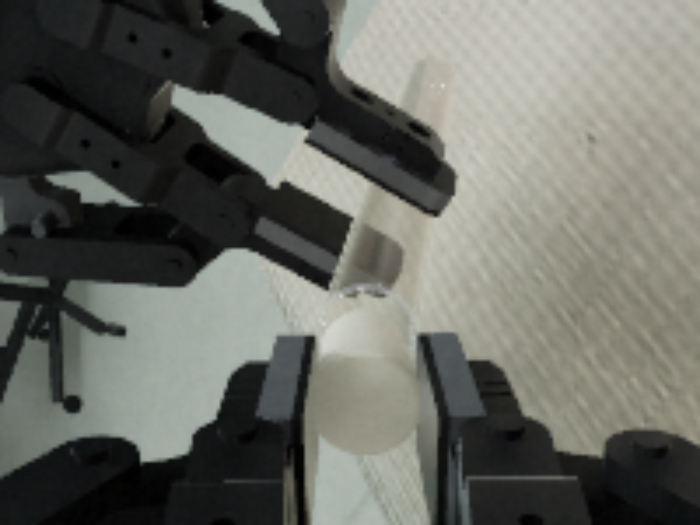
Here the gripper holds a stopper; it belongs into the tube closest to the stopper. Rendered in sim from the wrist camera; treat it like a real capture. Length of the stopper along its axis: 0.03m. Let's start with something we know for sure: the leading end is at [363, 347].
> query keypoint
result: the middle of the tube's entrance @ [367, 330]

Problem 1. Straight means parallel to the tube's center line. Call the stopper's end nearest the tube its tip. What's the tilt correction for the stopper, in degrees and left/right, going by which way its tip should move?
5° right
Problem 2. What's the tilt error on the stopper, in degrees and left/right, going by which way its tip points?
5° left
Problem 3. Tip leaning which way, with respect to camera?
Away from the camera.
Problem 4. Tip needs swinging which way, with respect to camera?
Toward the camera.
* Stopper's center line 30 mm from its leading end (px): [365, 406]
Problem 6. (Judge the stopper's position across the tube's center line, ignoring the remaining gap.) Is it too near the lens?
No
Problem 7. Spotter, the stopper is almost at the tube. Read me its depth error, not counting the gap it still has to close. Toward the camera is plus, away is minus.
-2 mm
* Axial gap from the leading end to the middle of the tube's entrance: 4 mm
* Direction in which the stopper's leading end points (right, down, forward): [-0.03, -0.30, 0.95]
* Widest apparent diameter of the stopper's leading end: 83 px
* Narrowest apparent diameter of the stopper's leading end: 78 px
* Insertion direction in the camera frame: [0.12, -0.48, 0.87]
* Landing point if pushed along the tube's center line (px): [366, 337]
